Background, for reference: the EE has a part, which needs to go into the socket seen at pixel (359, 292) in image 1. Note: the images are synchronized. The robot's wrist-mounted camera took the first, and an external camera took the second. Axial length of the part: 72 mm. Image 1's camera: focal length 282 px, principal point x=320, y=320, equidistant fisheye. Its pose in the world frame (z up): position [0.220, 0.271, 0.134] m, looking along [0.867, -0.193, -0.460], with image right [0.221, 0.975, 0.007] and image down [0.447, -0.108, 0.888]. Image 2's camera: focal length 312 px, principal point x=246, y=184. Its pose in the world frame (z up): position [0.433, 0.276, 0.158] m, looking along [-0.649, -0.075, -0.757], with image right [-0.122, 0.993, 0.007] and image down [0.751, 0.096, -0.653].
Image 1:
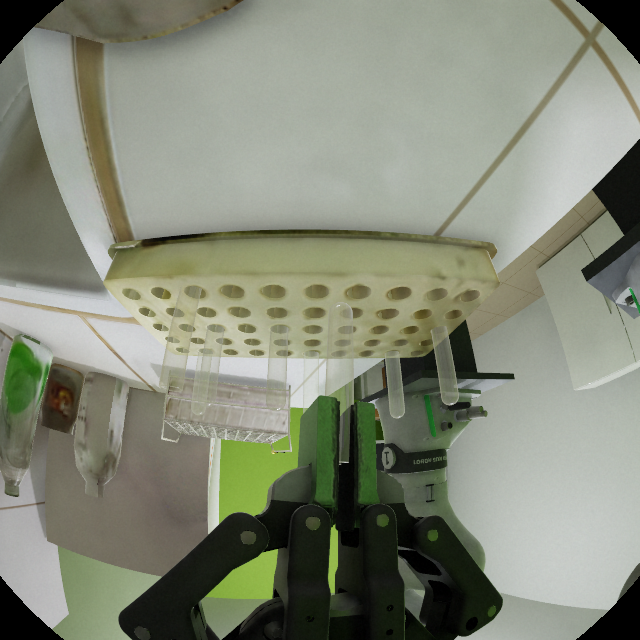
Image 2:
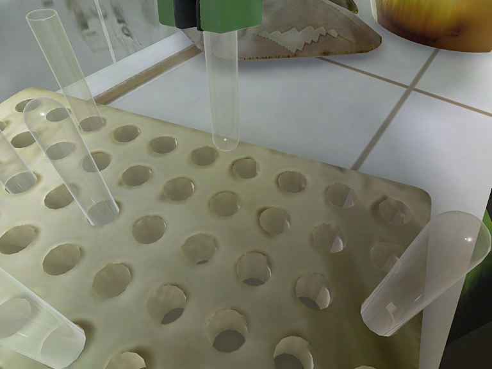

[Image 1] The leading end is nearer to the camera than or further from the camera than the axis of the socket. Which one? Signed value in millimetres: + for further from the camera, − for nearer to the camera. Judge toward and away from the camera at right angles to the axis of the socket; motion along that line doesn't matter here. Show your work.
Image 1: leading end at x=340, y=304, socket at x=359, y=292
Image 2: leading end at x=226, y=148, socket at x=246, y=168
Let g be the gap along the axis, d the offset away from image 1's camera, and s the offset to the right in image 1
s ≈ -9.4 mm
In image 1 it looks 4.8 mm out along the axis: 0.84 g + 0.54 d + 0.02 s = 4.8
In image 2 it looks 8.3 mm out along the axis: 0.69 g - 0.71 d - 0.15 s = 8.3
Solving: g = 7.5 mm, d = -2.4 mm
So: -2.4

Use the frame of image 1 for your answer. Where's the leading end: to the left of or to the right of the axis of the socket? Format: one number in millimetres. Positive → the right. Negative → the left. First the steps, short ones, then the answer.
Leading end at x=340, y=304, socket at x=359, y=292
Gap along the axis ≈ 7.5 mm
Pushed straight in, it lands at x=340, y=291
Its miss has a component of 19.1 px to the left
Scale that way ≈ 2.03 px/mm
Offset = 19.1 / 2.03 = 9.4 mm
So: -9.4

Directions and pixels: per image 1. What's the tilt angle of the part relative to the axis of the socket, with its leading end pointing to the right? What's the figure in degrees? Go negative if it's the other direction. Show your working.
Leading end at x=340, y=304
30 mm back along its center line: x=340, y=361
If it were straight, that would be at x=343, y=364
The difference has a component of 2.9 px to the left
At about 2.36 px/mm, that's 2.9 / 2.36 = 1.2 mm
Its back end leans asin(1.2 / 30) = 2° that way, so its leading end points to the right
So: 2

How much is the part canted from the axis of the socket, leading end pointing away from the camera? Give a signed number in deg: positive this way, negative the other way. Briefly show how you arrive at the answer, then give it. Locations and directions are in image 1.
If it were straight, the part would be seen about 60° from end-on
It's seen about 52° from end-on
Its back end leans 60 - 52 = 8° nearer to the camera, so its leading end points further from the camera
So: 8
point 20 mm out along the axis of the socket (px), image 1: x=362, y=329
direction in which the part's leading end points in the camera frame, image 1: [0.05, -0.82, 0.57]
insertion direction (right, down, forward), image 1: [-0.01, -0.89, 0.46]
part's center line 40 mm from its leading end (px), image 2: x=221, y=54
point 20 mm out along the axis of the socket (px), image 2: x=246, y=133
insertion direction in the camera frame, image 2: [-0.01, 0.65, 0.76]
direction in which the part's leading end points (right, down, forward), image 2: [0.01, 0.75, 0.66]
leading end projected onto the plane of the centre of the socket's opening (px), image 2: x=227, y=161
